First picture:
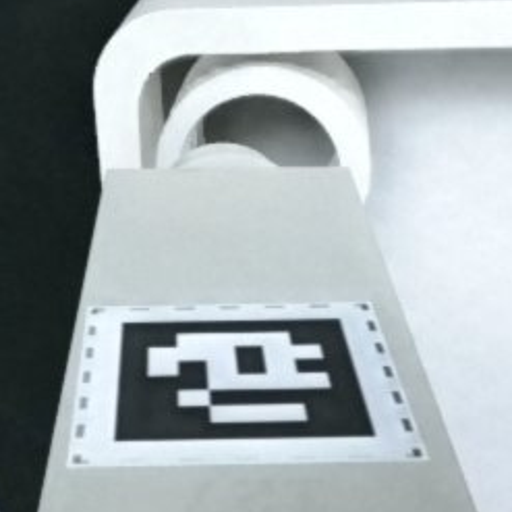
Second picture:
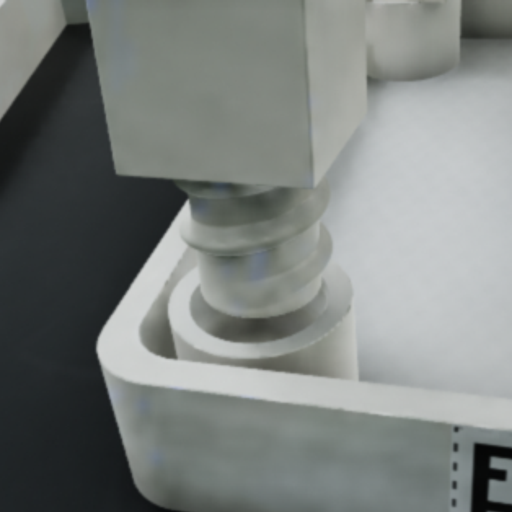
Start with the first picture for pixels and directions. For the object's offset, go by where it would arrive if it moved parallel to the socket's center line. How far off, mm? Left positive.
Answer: 4.4 mm
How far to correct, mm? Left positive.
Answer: -4.4 mm
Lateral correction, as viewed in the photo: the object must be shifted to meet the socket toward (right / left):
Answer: Right
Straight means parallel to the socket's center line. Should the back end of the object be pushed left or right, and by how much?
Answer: Left, 6°
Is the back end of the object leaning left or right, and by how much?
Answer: Right, 6°
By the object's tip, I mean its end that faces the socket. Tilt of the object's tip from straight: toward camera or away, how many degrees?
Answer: Away, 2°
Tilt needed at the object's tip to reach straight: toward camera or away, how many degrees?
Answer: Toward, 2°
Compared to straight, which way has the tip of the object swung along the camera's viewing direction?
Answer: Away from the camera
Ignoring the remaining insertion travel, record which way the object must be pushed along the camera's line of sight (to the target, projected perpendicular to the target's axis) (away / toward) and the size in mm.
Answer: Toward, 3.9 mm
